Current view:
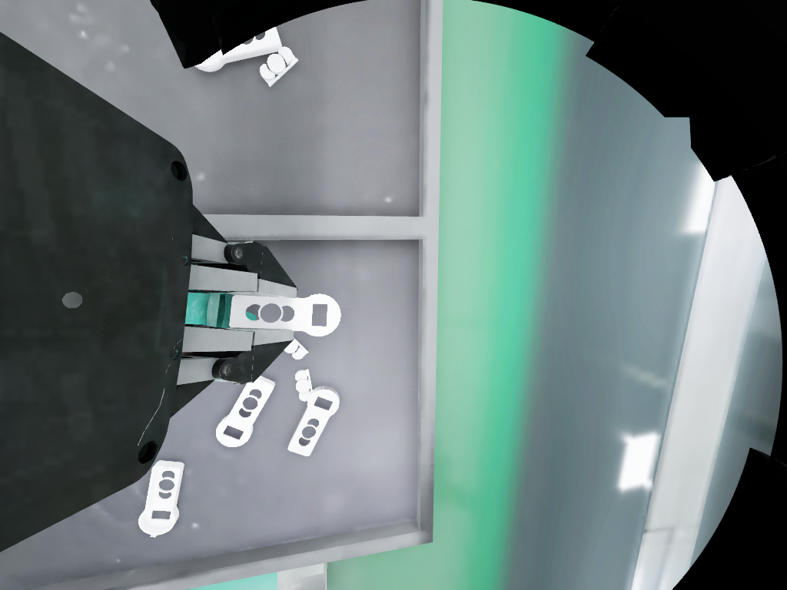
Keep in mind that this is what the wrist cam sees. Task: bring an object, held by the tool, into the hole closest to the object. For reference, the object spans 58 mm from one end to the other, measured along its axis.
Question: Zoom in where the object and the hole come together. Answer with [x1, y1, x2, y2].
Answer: [180, 190, 350, 360]
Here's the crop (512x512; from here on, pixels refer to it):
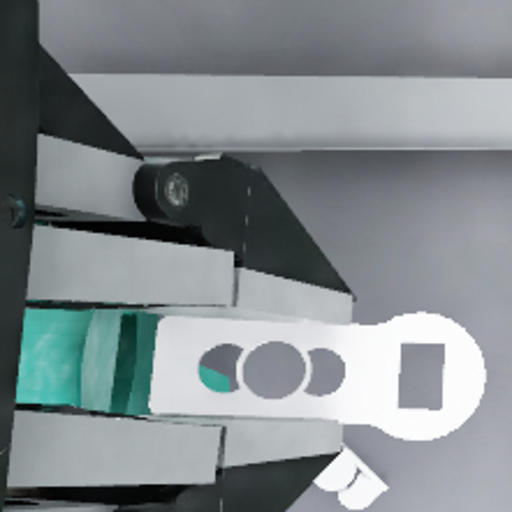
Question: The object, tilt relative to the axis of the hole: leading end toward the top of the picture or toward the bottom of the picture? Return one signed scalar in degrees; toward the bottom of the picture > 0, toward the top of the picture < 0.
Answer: 0
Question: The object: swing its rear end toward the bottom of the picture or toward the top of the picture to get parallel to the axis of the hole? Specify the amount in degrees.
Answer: 0 deg
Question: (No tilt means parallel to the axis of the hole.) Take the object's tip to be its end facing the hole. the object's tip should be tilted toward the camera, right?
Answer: no
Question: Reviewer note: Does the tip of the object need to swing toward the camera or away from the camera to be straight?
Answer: The tip needs to swing 6° away from the camera.
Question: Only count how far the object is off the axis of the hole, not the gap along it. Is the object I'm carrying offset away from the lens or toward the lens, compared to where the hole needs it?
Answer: It's offset away from the lens.
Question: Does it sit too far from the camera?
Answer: Yes.
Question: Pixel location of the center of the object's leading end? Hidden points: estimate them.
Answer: (158, 367)
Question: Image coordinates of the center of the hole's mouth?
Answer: (125, 367)
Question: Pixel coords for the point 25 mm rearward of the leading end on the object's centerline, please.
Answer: (306, 372)
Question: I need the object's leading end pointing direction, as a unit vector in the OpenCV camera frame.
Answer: [-0.96, -0.06, -0.26]
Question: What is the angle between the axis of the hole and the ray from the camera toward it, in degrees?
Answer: 69
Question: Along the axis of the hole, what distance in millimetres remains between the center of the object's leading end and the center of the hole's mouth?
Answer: 3 mm
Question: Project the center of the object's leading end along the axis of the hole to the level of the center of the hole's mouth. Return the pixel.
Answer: (139, 366)
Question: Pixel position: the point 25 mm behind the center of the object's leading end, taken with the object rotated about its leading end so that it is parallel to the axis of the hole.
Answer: (303, 373)
